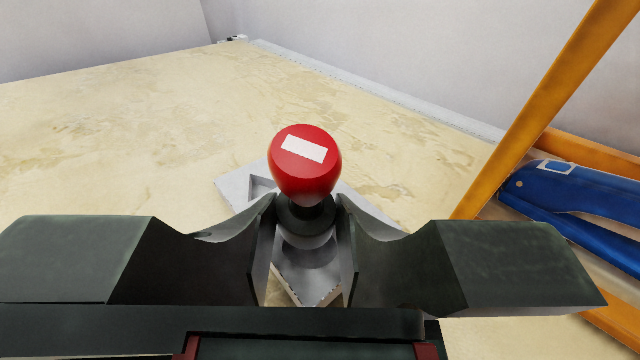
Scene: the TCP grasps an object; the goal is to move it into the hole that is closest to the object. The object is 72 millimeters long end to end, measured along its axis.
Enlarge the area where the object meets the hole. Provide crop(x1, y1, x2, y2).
crop(170, 90, 390, 310)
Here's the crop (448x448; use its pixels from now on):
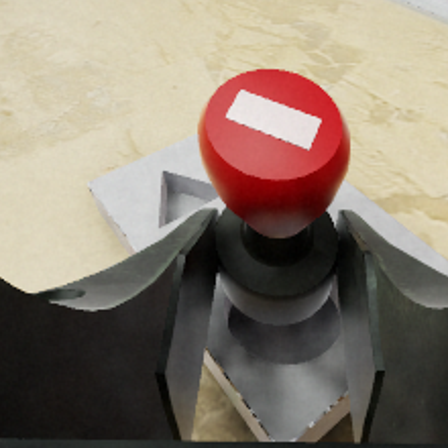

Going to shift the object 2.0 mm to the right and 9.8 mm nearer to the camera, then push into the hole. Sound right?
Not yet. Tilt the object's back end 11° further from the camera, pivoting on its leading end. Then make that move, and slide it straight in.

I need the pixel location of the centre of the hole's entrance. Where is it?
(283, 305)

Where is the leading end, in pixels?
(276, 268)

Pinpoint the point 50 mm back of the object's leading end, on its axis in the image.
(270, 182)

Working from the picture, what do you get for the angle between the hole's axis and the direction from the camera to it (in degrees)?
31°

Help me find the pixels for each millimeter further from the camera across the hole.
2.7

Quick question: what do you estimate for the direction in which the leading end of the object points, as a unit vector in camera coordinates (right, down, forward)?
[-0.02, 0.57, 0.82]

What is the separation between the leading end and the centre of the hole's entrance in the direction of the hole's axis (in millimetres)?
6.8 mm

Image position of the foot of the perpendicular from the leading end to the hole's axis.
(283, 293)

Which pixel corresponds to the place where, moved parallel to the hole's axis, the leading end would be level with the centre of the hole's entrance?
(276, 280)

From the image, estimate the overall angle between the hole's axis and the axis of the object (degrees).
11°
